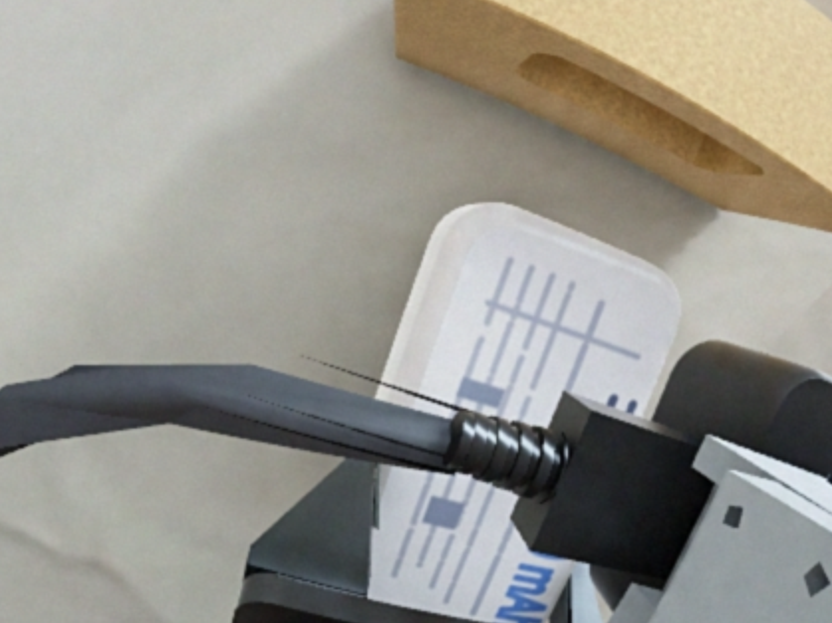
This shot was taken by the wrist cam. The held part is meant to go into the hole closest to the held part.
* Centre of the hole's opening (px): (638, 118)
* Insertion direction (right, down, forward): [0.38, -0.89, -0.26]

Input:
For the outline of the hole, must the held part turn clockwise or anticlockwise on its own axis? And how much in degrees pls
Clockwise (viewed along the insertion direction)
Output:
2° anticlockwise

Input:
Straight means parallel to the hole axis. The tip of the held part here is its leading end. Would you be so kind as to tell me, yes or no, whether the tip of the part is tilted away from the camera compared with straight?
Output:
Yes

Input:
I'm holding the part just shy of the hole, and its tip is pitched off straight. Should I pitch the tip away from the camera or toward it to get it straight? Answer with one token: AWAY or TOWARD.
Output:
TOWARD
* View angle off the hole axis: 77°
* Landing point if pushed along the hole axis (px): (623, 111)
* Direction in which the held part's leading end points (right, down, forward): [0.34, -0.92, -0.17]
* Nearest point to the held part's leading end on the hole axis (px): (586, 240)
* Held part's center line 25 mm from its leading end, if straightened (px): (534, 316)
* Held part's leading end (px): (570, 233)
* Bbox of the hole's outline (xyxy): [508, 47, 776, 177]
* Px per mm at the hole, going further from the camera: 0.8
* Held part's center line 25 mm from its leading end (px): (539, 319)

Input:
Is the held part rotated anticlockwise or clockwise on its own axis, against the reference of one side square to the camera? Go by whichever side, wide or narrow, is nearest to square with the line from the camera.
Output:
Clockwise

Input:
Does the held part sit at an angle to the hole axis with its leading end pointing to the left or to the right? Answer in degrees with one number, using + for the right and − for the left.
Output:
-3

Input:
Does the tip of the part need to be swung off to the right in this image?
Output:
Yes.
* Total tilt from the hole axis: 6°
